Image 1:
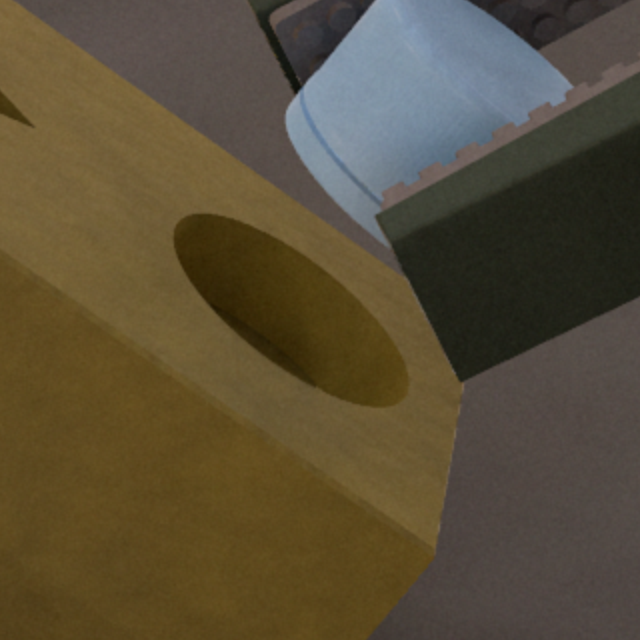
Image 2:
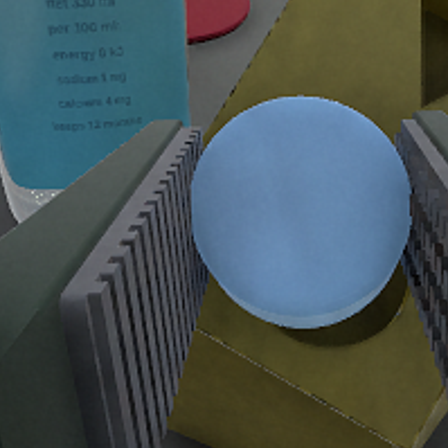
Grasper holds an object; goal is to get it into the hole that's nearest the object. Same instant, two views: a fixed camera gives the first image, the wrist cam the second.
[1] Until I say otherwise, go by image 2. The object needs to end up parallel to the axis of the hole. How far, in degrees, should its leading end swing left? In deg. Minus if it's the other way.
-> 1
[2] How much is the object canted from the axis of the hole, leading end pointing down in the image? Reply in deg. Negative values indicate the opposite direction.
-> -1
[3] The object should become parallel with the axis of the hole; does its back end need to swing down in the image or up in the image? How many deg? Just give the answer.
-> Up, 1°
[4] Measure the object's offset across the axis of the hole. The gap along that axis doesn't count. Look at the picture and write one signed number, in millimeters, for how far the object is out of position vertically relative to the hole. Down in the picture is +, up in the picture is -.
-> -1 mm
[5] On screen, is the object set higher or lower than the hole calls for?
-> higher
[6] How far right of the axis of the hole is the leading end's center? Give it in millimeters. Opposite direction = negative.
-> -5
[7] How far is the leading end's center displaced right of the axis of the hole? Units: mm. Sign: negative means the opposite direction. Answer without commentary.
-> -5
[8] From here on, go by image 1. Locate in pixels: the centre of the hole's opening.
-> (293, 308)
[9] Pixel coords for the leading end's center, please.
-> (400, 199)
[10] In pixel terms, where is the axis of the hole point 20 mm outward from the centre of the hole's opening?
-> (396, 175)
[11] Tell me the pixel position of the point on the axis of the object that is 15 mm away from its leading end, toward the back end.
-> (485, 96)
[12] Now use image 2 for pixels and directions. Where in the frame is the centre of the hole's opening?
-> (330, 261)
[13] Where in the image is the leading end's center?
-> (303, 231)
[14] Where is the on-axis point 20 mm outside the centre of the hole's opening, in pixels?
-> (333, 238)
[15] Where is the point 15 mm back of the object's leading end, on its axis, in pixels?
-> (301, 209)
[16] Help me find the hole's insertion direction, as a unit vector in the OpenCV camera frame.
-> [-0.04, 0.10, 0.99]
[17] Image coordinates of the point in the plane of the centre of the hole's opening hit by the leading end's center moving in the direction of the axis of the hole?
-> (304, 254)
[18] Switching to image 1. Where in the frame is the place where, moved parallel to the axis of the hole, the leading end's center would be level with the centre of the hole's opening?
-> (297, 331)
